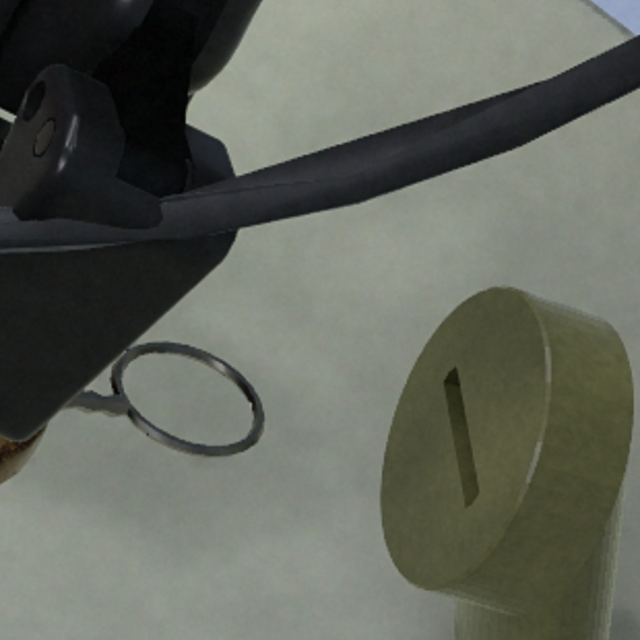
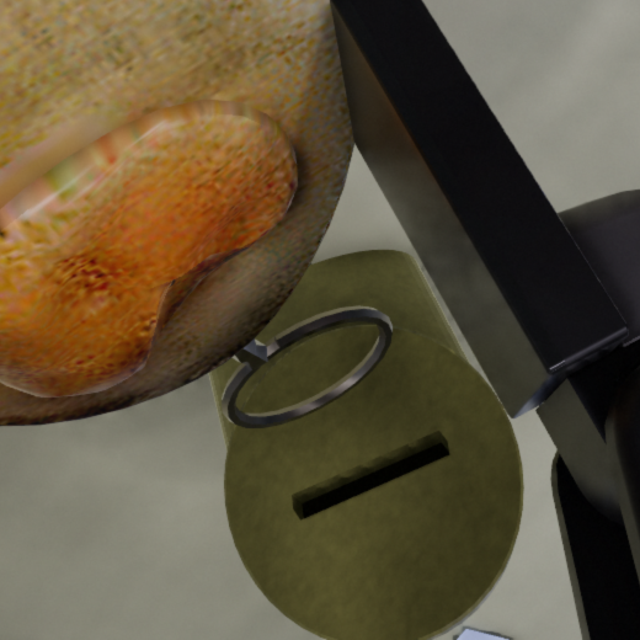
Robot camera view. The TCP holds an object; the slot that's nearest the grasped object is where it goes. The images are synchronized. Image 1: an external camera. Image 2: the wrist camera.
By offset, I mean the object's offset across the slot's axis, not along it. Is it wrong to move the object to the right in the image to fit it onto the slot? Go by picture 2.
No
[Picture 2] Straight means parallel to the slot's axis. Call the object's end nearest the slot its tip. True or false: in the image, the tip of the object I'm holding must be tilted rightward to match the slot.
False
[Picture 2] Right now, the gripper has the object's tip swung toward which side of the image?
Right
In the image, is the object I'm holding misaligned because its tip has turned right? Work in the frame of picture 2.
Yes
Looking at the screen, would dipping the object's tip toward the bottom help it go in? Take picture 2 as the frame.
No
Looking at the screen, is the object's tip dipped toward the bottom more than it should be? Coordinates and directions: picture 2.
Yes
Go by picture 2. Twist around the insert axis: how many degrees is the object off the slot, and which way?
6°, counterclockwise
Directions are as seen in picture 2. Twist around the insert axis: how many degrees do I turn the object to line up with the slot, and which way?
6°, clockwise
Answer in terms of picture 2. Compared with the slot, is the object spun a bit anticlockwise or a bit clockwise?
anticlockwise
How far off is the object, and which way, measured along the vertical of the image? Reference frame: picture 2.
6 mm toward the top
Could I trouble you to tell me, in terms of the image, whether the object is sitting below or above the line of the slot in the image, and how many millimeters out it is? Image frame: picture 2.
Above, 6 mm
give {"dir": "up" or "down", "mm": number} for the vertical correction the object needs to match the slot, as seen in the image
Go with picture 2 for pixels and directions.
{"dir": "down", "mm": 6}
